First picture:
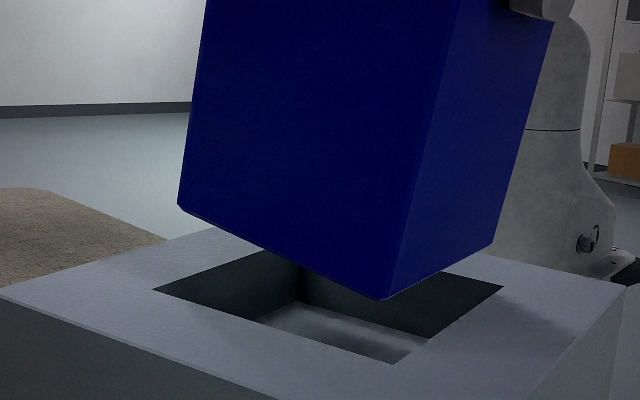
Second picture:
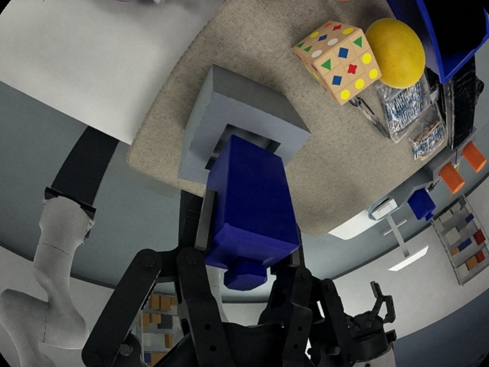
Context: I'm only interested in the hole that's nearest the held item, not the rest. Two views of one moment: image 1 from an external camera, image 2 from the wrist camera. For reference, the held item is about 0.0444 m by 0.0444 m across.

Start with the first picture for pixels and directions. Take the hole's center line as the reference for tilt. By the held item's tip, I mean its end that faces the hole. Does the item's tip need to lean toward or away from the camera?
It needs to lean toward the camera.
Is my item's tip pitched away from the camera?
Yes.
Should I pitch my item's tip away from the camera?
No.
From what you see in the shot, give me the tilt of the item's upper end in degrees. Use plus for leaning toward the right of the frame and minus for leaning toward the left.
7°
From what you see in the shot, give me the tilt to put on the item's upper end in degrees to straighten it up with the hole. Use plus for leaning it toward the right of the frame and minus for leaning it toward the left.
-7°
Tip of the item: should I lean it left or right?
Right.
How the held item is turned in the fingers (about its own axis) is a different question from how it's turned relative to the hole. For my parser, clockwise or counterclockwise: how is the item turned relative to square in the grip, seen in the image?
clockwise
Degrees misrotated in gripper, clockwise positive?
+6°
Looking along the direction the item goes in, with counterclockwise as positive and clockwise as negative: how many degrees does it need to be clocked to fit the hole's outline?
2°
